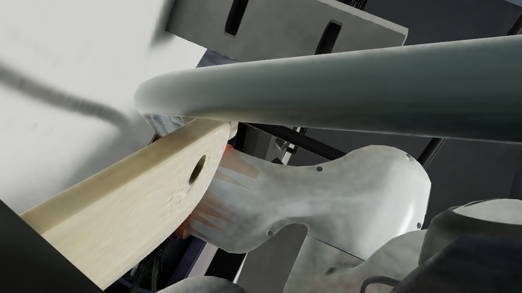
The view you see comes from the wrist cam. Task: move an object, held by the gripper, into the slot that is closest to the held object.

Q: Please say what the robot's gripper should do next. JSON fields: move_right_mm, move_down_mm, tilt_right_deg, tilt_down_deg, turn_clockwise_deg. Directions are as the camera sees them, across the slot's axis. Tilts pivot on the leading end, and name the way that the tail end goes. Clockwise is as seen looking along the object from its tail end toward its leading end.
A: {"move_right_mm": -0.4, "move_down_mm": 2.7, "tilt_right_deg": 5, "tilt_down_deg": 2, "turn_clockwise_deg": -2}
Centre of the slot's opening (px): [325, 46]
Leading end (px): [210, 156]
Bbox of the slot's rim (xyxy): [312, 22, 340, 70]
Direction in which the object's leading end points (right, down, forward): [0.35, -0.20, 0.91]
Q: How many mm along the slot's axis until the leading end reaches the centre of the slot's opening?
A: Unclear from nearly end-on: roughly 206 to 245 mm. A side view would help.
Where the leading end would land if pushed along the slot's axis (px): [326, 41]
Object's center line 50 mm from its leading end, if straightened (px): [128, 238]
